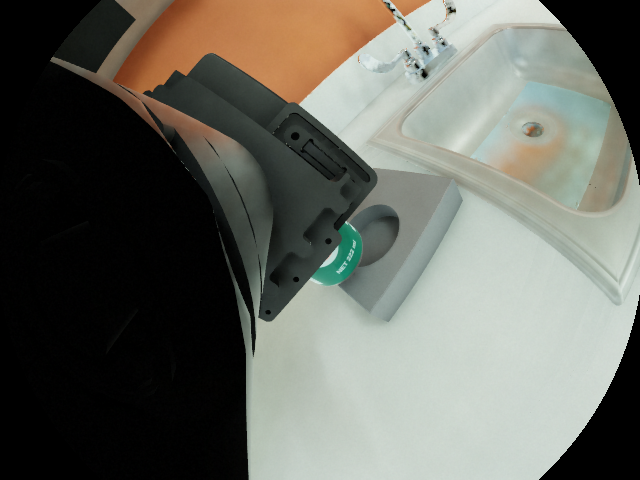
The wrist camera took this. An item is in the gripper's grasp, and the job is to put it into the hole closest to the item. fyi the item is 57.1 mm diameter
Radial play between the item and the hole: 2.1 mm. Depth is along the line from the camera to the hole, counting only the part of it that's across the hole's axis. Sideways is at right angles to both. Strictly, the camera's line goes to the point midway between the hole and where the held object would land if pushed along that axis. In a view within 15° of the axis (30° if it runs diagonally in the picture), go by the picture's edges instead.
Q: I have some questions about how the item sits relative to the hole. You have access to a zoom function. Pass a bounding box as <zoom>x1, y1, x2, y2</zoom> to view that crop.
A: <zoom>250, 160, 440, 350</zoom>
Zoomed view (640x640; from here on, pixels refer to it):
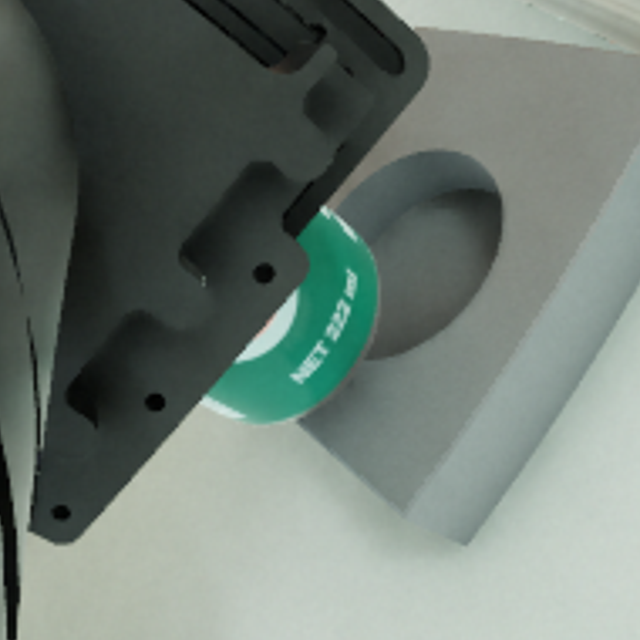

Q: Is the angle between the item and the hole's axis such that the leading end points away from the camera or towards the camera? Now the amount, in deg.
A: Away, 1°

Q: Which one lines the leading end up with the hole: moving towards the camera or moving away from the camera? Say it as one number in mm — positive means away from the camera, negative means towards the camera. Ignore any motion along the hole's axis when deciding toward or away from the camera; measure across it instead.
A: -7.2
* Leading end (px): (304, 332)
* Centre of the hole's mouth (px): (396, 248)
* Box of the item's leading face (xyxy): [235, 249, 382, 421]
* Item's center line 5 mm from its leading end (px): (292, 324)
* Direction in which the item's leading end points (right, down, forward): [0.69, 0.47, 0.56]
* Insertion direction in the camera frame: [0.69, 0.48, 0.55]
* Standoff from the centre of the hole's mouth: 1.0 mm
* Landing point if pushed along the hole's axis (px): (307, 334)
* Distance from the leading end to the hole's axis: 32.3 mm
